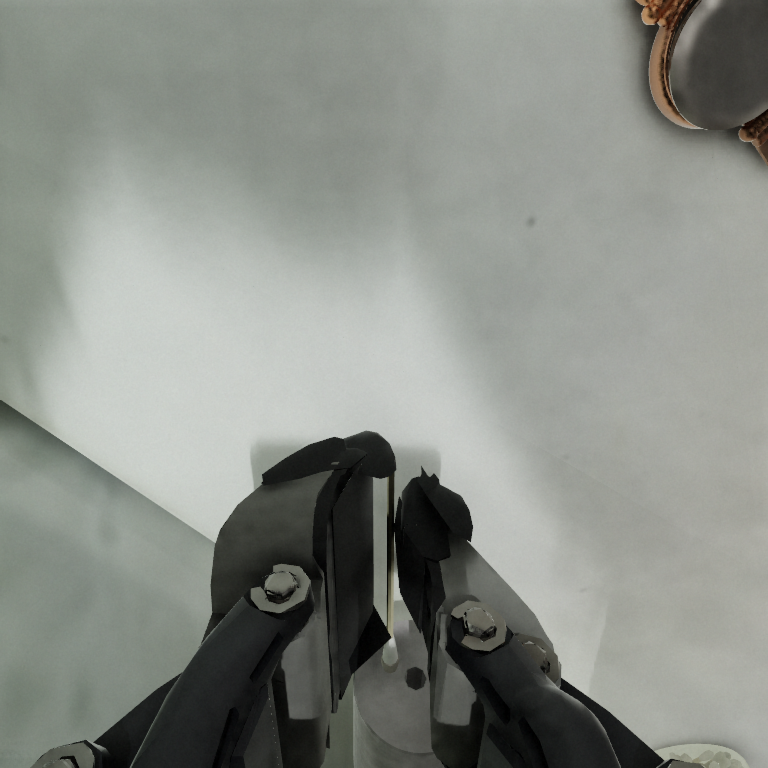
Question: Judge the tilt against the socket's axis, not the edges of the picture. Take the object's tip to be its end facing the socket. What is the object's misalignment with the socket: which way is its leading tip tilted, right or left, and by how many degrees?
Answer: Right, 3.6 degrees
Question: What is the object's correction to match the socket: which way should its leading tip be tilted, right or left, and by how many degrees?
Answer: Left, 3.6 degrees
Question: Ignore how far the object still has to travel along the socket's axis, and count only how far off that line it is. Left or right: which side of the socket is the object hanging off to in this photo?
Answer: left
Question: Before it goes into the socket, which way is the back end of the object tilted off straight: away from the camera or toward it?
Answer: The back end is tilted 13.7° away from the camera.
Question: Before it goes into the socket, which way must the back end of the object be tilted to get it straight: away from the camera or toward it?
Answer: The back end must be tilted 13.7° toward the camera.
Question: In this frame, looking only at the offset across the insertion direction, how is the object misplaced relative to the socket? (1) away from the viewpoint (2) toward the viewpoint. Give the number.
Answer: 2
